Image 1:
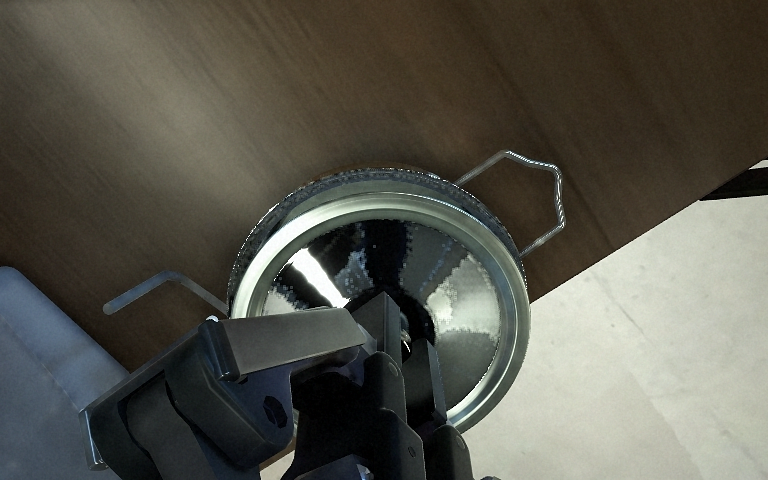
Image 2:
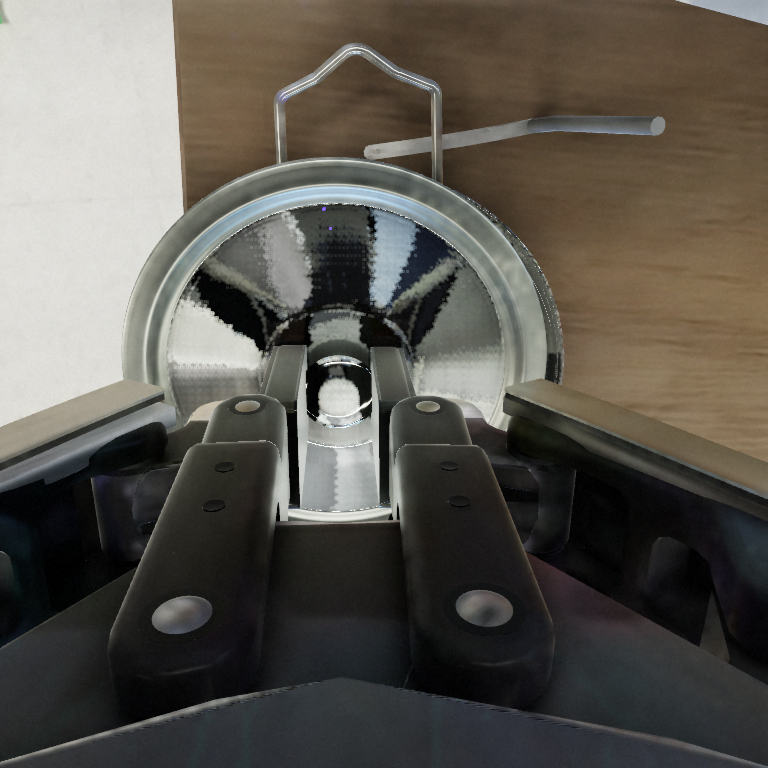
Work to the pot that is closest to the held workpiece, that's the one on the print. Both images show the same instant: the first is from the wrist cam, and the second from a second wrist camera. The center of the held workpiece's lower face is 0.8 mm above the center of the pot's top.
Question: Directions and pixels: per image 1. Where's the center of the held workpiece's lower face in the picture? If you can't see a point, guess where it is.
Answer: (382, 331)
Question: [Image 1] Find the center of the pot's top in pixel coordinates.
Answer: (379, 313)
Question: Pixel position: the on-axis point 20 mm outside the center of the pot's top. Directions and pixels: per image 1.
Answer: (382, 345)
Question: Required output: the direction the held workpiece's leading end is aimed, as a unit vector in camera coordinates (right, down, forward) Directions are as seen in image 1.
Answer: [-0.07, -0.37, 0.93]
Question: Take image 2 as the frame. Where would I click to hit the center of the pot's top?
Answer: (361, 383)
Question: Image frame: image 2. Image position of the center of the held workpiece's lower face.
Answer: (338, 372)
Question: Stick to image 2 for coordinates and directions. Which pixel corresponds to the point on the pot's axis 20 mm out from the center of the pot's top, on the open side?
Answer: (365, 421)
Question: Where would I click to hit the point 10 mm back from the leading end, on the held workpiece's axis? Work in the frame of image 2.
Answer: (338, 391)
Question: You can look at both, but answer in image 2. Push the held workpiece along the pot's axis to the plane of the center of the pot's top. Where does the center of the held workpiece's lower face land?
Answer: (338, 371)
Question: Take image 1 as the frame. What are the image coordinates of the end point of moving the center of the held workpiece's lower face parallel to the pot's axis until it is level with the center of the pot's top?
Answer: (381, 330)
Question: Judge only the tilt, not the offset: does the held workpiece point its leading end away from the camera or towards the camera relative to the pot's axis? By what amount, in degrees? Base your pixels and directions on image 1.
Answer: 0°
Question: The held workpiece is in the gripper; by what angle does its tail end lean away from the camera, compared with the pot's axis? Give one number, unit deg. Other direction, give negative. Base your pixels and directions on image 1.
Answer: 0
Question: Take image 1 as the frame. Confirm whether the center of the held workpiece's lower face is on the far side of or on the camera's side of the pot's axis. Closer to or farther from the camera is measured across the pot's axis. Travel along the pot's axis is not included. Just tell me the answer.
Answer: Far side
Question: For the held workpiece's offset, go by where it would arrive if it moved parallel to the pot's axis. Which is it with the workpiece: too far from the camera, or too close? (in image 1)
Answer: Too far from the camera, 6 mm.
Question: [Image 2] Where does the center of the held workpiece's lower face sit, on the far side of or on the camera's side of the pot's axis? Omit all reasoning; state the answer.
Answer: Camera's side
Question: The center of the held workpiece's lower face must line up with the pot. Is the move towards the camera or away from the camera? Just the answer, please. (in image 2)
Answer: Away
